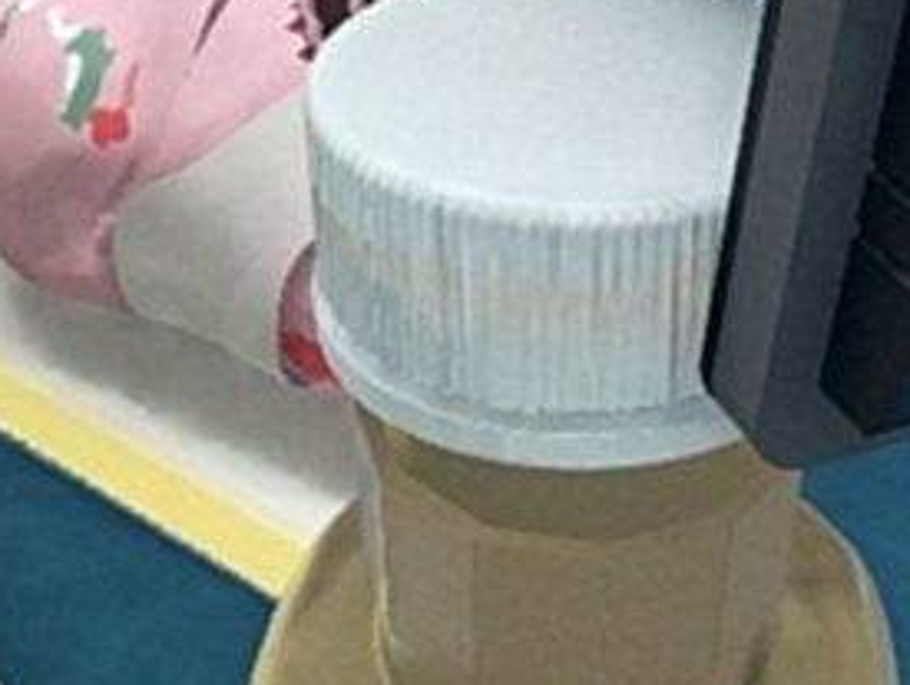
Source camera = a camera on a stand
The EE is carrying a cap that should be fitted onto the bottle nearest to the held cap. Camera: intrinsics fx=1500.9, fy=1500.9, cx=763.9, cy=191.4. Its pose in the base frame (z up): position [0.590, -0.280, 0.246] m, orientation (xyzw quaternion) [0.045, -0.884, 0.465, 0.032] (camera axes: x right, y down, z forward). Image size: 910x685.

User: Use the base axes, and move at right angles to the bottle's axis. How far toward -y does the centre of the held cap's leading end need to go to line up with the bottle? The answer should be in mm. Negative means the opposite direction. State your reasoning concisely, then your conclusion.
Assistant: Move to the right ≈ 0.5 mm, along [-0.99, -0.12, 0.00]
Move further from the camera ≈ -5.7 mm, along [0.12, -0.99, 0.00]
y: 0.5 × -0.12 + -5.7 × -0.99 = 5.6 mm
Answer: -5.6
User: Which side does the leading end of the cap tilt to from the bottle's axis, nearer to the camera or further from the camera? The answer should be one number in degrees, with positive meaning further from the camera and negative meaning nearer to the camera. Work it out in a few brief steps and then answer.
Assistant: If it were straight, the cap would be seen about 51° from end-on
It's seen about 54° from end-on
Its rear end leans 54 - 51 = 3° further from the camera, so its leading end points nearer to the camera
Answer: -3
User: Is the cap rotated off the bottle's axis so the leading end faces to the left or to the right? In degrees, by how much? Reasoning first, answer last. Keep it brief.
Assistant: Leading end at (586, 292)
10 mm back along its center line: (587, 175)
If it were straight, that would be at (590, 179)
The difference has a component of 3.3 px to the left
At about 14.61 px/mm, that's 3.3 / 14.61 = 0.2 mm
Its rear end leans asin(0.2 / 10) = 1° that way, so its leading end points to the right
Answer: right, 1°
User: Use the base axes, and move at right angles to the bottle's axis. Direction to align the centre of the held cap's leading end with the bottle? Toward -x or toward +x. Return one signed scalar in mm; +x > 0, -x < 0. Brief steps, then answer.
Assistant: Move to the right ≈ 0.5 mm, along [-0.99, -0.12, 0.00]
Move further from the camera ≈ -5.7 mm, along [0.12, -0.99, 0.00]
x: 0.5 × -0.99 + -5.7 × 0.12 = -1.2 mm
Answer: -1.2
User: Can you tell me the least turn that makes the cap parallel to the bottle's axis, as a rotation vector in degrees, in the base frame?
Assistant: [-3, -2, 0]
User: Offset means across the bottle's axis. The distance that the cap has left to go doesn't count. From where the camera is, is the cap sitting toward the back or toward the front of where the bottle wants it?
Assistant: back
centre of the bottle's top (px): (588, 383)
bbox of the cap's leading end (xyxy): [315, 160, 844, 471]
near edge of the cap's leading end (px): (577, 473)
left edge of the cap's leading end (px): (317, 288)
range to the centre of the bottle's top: 10.8 cm
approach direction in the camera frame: [-0.10, 0.82, 0.57]
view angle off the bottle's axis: 48°
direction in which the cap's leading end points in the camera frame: [-0.07, 0.85, 0.53]
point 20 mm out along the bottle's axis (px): (598, 148)
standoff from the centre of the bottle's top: 3.7 mm
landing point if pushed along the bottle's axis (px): (584, 331)
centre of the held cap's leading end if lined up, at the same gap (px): (590, 344)
